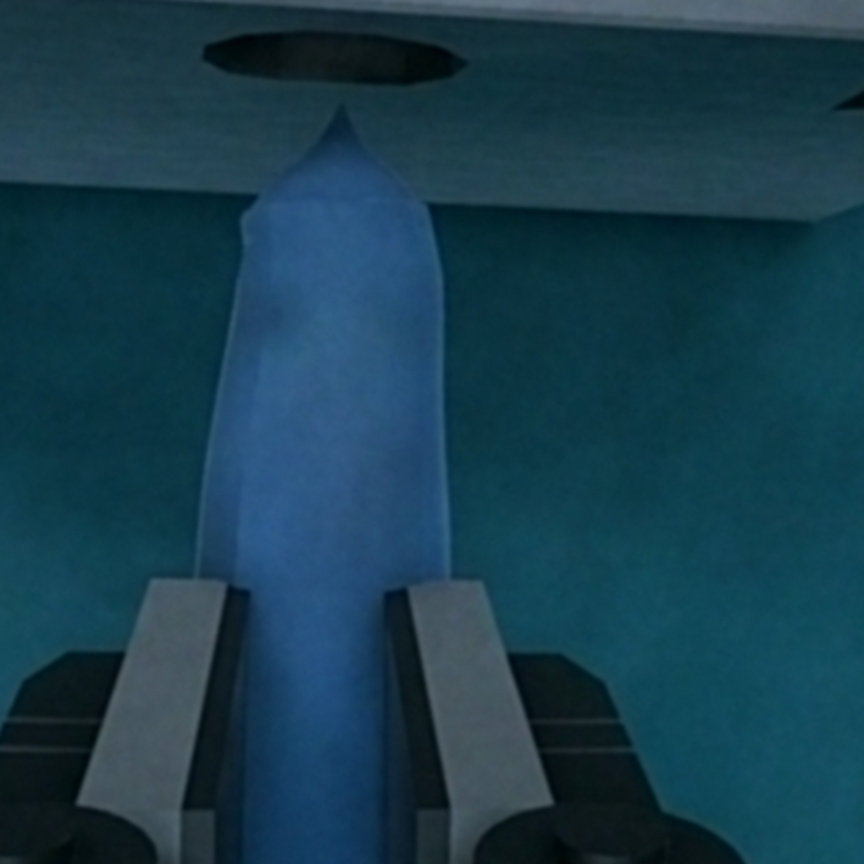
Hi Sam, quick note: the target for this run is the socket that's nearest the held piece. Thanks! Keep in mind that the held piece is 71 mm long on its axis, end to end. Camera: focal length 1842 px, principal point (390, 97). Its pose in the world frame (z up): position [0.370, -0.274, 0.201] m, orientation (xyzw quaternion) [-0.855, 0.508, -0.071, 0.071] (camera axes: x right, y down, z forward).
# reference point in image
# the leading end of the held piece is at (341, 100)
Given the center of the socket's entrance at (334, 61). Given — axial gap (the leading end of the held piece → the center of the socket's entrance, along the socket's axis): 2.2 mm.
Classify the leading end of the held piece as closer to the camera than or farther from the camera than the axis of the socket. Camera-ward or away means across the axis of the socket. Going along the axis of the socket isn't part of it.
Farther

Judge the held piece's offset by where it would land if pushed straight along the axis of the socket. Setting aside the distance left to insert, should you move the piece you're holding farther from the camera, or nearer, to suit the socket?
Nearer

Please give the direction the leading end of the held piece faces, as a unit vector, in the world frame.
[0.90, 0.44, -0.05]

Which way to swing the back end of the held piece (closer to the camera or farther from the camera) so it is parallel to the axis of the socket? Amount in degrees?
3° farther

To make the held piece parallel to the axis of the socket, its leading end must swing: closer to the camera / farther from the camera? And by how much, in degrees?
3° closer

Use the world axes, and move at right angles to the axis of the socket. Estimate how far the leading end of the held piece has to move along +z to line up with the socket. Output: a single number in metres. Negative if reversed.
+0.003

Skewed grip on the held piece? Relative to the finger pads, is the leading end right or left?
Right

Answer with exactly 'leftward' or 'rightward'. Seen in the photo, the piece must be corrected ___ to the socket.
leftward

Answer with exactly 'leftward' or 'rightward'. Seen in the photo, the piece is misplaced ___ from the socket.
rightward

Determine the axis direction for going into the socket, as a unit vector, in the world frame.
[0.90, 0.44, 0.00]

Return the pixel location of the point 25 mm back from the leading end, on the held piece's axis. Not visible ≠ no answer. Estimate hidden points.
(326, 449)

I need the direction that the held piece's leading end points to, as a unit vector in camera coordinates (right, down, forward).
[0.04, -0.97, 0.25]

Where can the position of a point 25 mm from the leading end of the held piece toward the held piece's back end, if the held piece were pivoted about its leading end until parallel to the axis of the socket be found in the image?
(327, 450)

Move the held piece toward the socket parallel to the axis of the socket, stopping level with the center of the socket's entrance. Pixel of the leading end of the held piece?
(343, 69)
